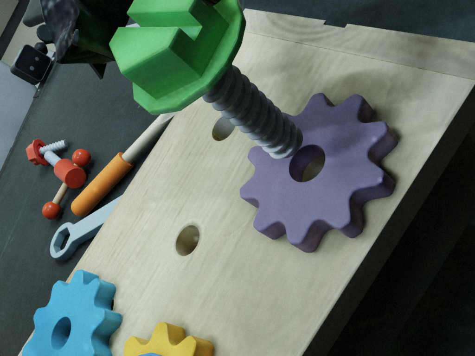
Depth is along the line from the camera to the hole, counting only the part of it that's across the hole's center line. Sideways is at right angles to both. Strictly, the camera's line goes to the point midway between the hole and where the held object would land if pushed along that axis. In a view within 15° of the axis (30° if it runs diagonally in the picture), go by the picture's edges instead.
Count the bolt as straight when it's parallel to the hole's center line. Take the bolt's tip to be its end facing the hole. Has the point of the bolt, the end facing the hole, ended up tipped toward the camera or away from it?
Away from it
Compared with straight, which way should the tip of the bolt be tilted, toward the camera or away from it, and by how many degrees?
Toward the camera, 2°
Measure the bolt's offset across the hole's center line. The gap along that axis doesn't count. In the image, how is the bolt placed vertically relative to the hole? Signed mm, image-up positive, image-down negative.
+1.1 mm
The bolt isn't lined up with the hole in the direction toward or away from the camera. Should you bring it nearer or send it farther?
Nearer
